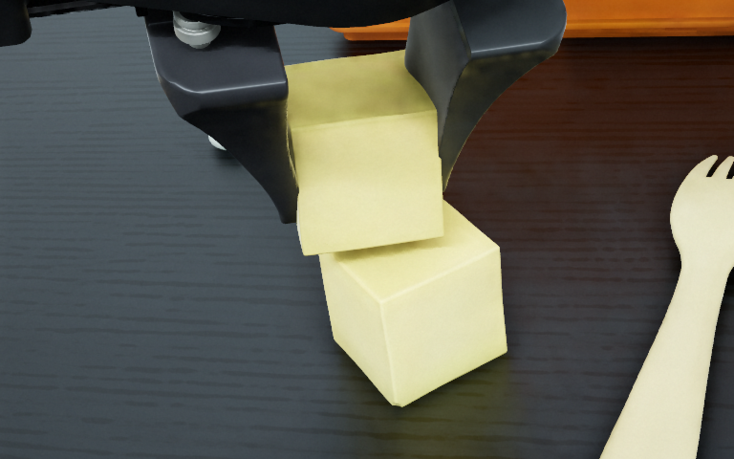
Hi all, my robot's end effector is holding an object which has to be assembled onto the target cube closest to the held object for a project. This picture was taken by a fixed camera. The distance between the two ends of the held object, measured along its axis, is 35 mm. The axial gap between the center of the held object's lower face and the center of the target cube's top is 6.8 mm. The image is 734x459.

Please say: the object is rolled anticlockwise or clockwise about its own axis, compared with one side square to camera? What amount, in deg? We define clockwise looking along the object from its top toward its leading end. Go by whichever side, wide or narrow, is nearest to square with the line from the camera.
Anticlockwise, 7 degrees

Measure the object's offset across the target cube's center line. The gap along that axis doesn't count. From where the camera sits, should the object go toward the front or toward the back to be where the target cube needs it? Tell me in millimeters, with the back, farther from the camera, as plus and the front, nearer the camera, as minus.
-5.7 mm

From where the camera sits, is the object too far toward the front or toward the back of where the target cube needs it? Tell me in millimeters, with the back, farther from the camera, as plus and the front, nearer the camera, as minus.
+5.7 mm

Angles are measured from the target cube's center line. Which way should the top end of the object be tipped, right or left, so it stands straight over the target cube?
It should be tipped left.

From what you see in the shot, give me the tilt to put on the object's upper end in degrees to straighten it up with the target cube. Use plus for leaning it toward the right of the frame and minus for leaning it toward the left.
-5°

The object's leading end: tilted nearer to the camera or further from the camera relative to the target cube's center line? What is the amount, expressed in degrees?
Nearer, 2 degrees

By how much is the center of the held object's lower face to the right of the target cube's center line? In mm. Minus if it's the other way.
-8.8

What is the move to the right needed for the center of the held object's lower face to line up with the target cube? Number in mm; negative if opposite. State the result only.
8.8

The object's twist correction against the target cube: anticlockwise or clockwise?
The twist correction is anticlockwise.

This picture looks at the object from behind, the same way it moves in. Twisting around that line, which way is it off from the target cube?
Clockwise.

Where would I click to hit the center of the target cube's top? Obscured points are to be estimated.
[404, 239]

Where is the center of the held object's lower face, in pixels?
[363, 210]

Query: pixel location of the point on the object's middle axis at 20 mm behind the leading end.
[358, 140]

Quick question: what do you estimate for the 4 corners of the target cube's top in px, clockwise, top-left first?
[312, 234], [427, 182], [501, 245], [379, 303]

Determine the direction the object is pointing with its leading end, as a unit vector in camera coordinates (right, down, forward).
[0.06, 0.82, 0.57]

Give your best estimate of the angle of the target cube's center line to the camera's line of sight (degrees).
53 degrees

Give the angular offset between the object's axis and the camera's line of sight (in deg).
56 degrees

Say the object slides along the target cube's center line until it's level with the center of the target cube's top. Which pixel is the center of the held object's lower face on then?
[367, 231]

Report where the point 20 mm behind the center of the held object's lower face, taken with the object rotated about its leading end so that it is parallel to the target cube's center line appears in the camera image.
[352, 143]
